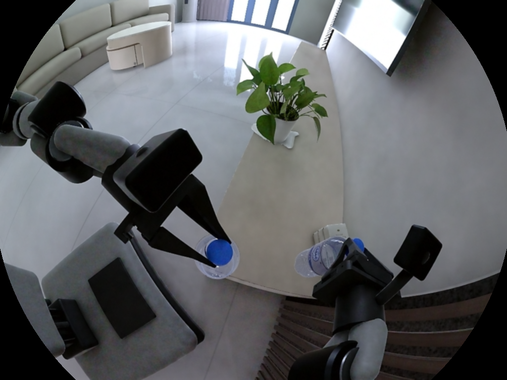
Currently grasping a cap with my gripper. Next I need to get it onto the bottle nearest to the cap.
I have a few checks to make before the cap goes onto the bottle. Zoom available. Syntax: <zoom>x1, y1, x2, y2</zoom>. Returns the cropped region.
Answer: <zoom>150, 200, 250, 300</zoom>
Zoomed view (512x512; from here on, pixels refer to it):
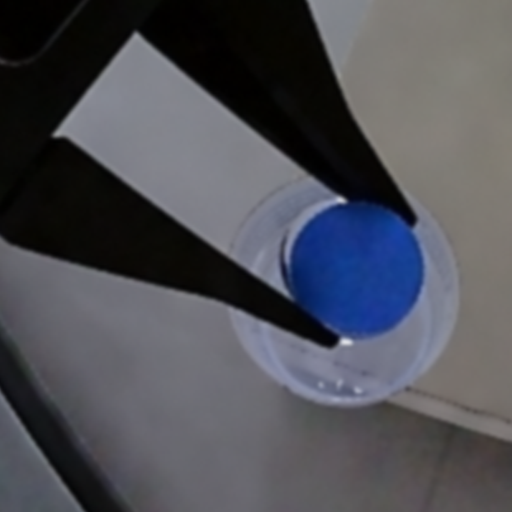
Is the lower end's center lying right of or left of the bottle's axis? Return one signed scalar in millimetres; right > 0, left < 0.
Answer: 4
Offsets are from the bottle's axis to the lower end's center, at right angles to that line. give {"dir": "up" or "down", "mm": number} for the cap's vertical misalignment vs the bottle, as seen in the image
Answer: {"dir": "down", "mm": 6}
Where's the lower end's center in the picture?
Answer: x=354, y=273
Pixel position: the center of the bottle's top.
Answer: x=340, y=252
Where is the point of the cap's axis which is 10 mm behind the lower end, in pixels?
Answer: x=357, y=267
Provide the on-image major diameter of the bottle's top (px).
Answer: 113 px
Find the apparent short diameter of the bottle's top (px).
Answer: 107 px
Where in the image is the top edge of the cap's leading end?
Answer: x=358, y=209
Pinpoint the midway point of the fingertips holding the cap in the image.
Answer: x=366, y=282
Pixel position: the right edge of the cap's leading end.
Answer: x=420, y=278
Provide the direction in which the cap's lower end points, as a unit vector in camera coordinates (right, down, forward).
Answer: [-0.24, 0.46, 0.86]
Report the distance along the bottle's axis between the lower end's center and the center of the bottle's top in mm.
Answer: Unclear when looking along the axis: about 0 to 19 mm. A side view would help.
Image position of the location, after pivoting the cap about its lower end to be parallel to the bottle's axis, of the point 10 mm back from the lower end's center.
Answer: x=354, y=266
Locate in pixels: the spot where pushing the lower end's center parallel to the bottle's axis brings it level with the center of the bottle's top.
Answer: x=354, y=277
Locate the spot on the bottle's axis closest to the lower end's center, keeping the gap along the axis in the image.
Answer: x=339, y=247
